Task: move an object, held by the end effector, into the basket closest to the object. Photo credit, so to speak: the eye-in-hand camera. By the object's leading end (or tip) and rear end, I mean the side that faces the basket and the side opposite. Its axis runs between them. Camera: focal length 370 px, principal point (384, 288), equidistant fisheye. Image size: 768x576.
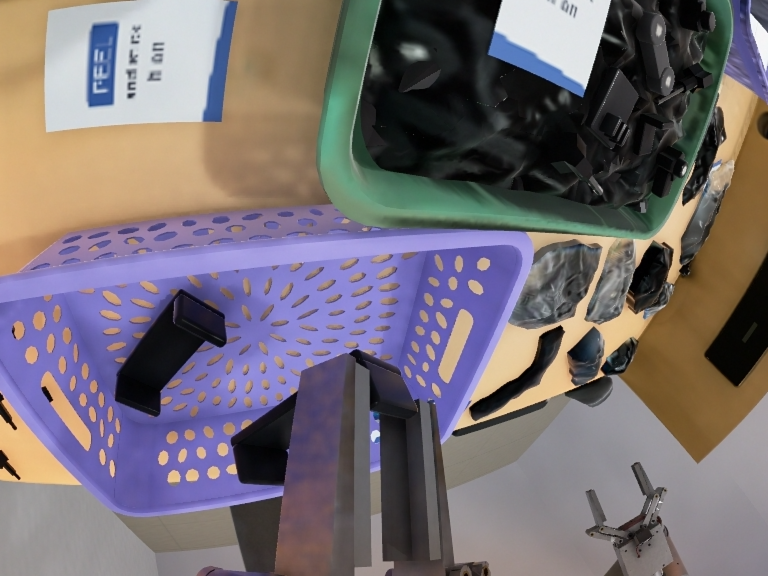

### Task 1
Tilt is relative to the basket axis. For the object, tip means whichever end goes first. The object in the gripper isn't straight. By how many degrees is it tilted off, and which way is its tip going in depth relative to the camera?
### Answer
8°, tip toward the camera

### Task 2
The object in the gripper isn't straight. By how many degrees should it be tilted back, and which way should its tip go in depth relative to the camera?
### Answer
8°, tip away from the camera

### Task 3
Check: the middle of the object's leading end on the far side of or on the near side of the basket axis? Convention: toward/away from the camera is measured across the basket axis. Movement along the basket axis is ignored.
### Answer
Near side

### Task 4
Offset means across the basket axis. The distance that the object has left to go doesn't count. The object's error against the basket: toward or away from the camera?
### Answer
Toward

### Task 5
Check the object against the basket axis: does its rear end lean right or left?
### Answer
Left

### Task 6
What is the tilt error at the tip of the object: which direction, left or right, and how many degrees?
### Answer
Right, 2°

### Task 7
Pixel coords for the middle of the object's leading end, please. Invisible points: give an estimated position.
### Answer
(309, 406)

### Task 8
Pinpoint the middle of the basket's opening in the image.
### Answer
(277, 422)

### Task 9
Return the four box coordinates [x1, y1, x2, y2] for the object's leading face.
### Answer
[227, 345, 399, 446]

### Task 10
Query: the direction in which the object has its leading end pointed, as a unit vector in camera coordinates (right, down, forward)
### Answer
[-0.36, -0.69, 0.63]

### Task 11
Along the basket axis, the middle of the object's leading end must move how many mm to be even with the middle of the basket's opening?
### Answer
7.7 mm

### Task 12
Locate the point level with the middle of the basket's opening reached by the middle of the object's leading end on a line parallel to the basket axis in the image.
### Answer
(304, 392)

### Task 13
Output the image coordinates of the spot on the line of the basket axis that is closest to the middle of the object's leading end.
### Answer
(281, 436)
